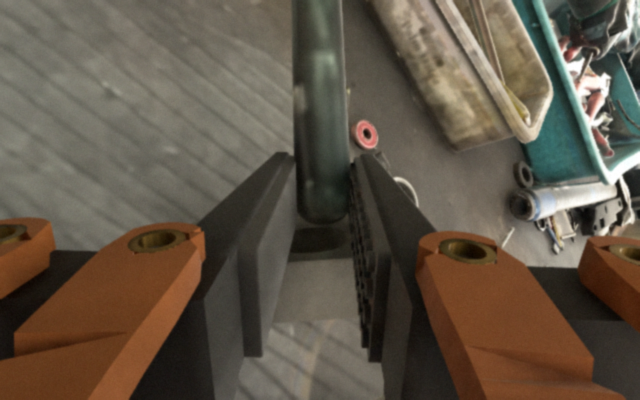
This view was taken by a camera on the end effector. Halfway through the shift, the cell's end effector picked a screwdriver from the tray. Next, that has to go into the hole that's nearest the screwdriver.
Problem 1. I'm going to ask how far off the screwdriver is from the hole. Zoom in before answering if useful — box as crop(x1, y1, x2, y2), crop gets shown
crop(170, 20, 490, 340)
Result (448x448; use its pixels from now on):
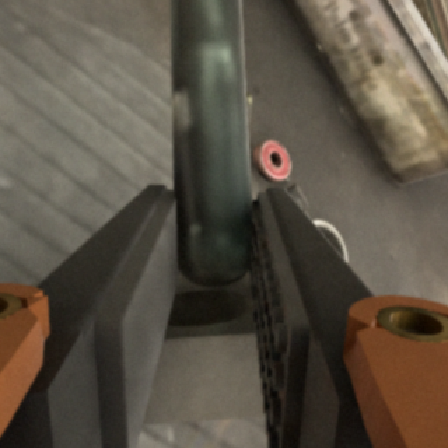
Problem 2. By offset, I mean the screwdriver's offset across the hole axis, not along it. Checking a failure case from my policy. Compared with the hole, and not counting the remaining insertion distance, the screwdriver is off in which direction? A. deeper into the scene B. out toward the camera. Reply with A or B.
A
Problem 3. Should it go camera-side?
Yes.
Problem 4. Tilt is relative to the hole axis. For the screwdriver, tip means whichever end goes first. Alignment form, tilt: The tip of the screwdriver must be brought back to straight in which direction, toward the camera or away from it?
The tip must be brought back 3° toward the camera.
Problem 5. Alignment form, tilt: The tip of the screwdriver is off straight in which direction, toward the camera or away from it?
The tip is off straight by 3° away from the camera.
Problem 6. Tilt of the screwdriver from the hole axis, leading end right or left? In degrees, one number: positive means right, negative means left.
1
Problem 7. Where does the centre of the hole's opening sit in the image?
(198, 307)
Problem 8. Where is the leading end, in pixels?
(216, 284)
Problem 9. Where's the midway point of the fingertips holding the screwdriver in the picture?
(215, 235)
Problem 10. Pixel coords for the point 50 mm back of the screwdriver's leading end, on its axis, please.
(201, 49)
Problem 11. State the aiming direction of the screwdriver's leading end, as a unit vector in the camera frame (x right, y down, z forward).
[0.06, 0.92, 0.38]
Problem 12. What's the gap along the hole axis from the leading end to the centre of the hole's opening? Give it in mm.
1.3 mm
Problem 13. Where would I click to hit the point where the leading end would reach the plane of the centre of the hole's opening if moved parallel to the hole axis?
(216, 290)
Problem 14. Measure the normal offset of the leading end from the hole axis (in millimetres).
9.4 mm
